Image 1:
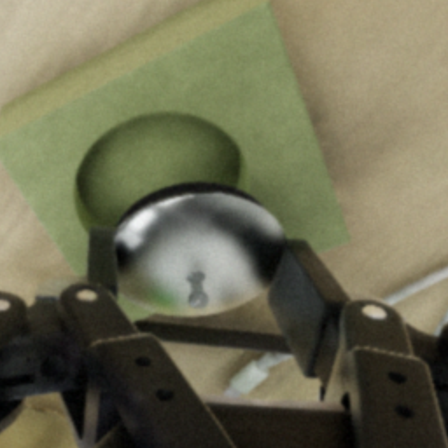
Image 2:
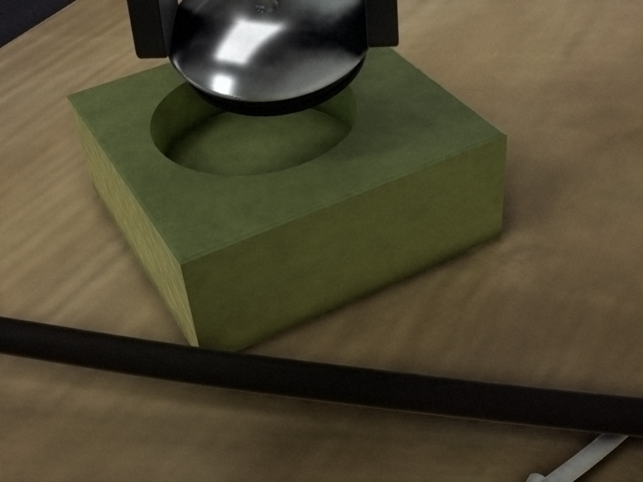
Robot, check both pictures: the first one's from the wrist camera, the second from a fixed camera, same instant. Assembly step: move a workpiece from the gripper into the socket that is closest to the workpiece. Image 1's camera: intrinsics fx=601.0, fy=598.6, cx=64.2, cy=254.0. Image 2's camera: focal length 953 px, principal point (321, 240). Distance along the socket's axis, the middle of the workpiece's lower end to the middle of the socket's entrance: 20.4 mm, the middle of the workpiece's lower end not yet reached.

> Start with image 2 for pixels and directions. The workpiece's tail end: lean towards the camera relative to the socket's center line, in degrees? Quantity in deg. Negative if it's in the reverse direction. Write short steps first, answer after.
Leading end at (273, 50)
10 mm back along its center line: (268, 18)
If it were straight, that would be at (269, 13)
The difference has a component of 4.0 px nearer to the camera
At about 1.93 px/mm, that's 4.0 / 1.93 = 2.1 mm
Its tail end leans asin(2.1 / 10) = 12° that way, so its leading end points further from the camera
=> 12
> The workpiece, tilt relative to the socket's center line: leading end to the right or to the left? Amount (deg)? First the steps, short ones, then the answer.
Leading end at (273, 50)
10 mm back along its center line: (268, 18)
If it were straight, that would be at (269, 13)
The difference has a component of 1.2 px to the left
At about 4.2 px/mm, that's 1.2 / 4.2 = 0.3 mm
Its tail end leans asin(0.3 / 10) = 2° that way, so its leading end points to the right
=> right, 2°
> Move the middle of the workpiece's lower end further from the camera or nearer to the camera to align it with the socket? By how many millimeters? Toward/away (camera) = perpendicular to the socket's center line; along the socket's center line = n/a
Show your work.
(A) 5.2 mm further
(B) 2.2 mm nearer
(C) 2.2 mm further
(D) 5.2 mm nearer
Image 2: leading end at (273, 50), socket at (254, 113)
Image 1: leading end at (191, 241), socket at (160, 194)
Let g be the gap along the axis, d the offset away from image 2's camera, and s the offset to the right in image 2
s ≈ 7.1 mm
In image 2 it looks 14.5 mm out along the axis: 0.85 g + 0.53 d - 0.01 s = 14.5
In image 1 it looks 15.2 mm out along the axis: 0.49 g - 0.87 d + 0.1 s = 15.2
Solving: g = 20.4 mm, d = -5.2 mm
=> A
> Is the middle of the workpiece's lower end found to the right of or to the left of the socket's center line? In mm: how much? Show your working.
Leading end at (273, 50), socket at (254, 113)
Gap along the axis ≈ 20.4 mm
Pushed straight in, it lands at (282, 120)
Its miss has a component of 27.2 px to the right
Scale that way ≈ 3.83 px/mm
Offset = 27.2 / 3.83 = 7.1 mm
=> right, 7.1 mm
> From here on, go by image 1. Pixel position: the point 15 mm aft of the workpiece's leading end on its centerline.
(196, 280)
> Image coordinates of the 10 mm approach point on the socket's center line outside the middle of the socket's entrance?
(163, 210)
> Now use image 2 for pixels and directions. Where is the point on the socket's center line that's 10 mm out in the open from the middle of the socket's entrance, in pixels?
(249, 80)
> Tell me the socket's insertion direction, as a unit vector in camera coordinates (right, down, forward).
[0.08, 0.76, 0.64]
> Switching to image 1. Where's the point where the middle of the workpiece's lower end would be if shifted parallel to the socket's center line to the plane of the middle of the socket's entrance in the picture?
(183, 207)
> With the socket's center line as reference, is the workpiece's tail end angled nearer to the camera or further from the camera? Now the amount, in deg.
further, 11°
